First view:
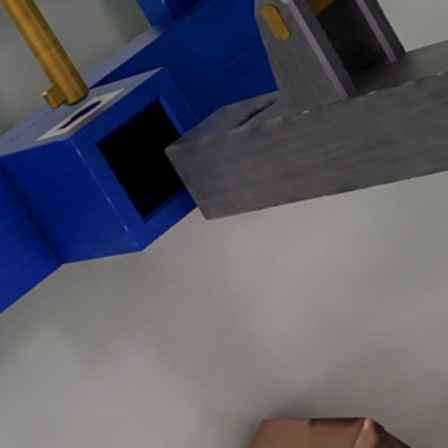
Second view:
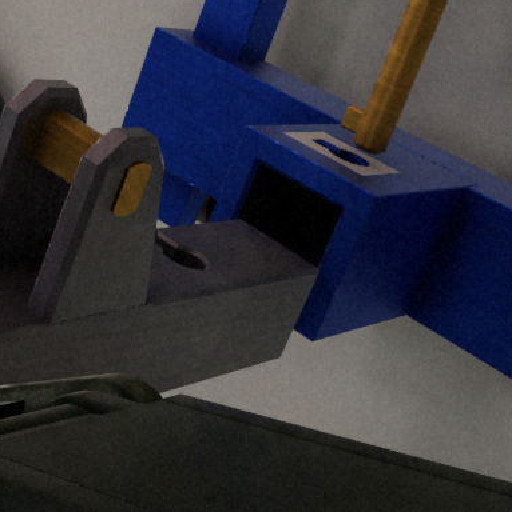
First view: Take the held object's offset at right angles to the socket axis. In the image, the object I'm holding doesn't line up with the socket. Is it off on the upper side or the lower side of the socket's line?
lower
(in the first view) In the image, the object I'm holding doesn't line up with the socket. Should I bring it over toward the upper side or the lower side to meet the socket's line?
upper
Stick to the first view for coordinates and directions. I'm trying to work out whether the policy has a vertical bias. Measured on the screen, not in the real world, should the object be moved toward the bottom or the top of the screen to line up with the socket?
Top
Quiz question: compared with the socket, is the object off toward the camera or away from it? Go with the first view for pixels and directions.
Away from it
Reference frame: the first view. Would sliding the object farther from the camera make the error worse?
Yes
